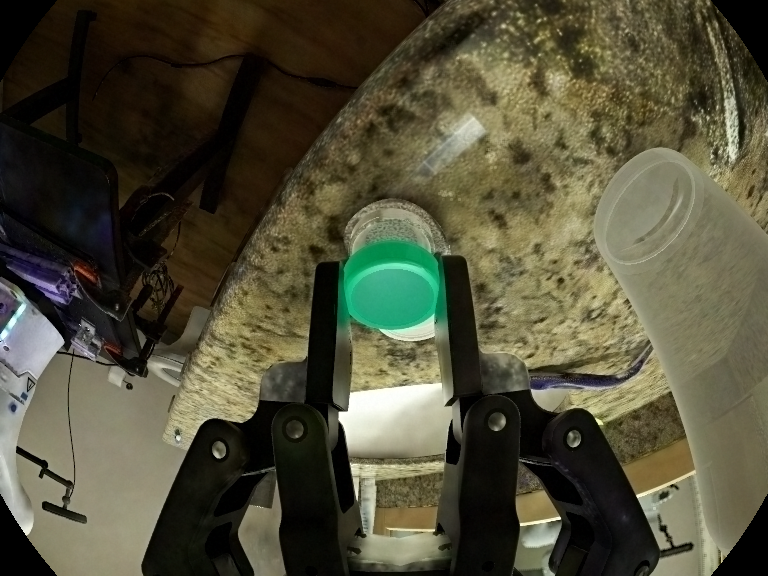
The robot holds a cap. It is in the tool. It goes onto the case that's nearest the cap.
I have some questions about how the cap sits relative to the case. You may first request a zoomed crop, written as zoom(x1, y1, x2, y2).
zoom(310, 150, 490, 330)
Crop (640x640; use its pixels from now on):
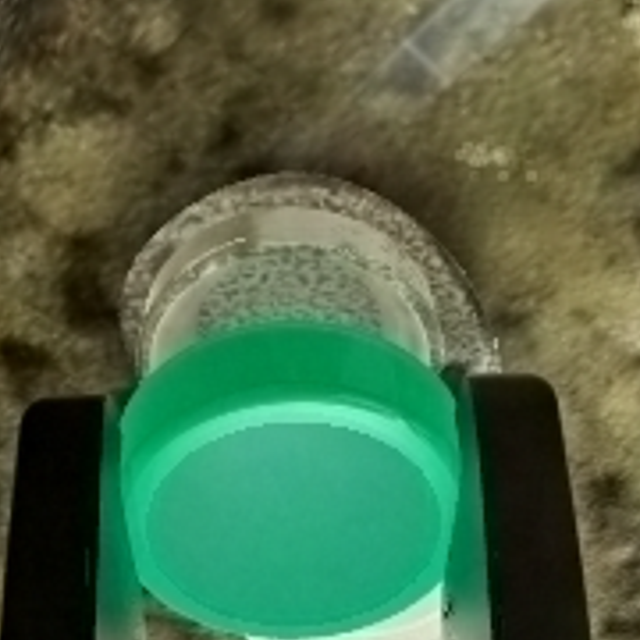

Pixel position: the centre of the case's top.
[290, 369]

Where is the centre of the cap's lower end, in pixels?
[291, 463]

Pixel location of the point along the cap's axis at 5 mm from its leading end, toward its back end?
[292, 503]

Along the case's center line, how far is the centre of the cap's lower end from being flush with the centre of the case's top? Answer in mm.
8 mm

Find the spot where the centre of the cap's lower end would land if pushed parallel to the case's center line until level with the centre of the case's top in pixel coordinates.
[291, 402]

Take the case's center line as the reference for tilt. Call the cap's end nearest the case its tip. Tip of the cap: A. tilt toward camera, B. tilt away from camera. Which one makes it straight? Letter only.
A

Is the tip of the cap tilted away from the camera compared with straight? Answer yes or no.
yes

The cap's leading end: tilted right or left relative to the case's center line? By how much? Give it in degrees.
Left, 1°

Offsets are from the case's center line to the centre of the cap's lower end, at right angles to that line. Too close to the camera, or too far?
Too far.

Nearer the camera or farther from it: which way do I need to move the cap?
Nearer the camera.

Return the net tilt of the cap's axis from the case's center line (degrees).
3°
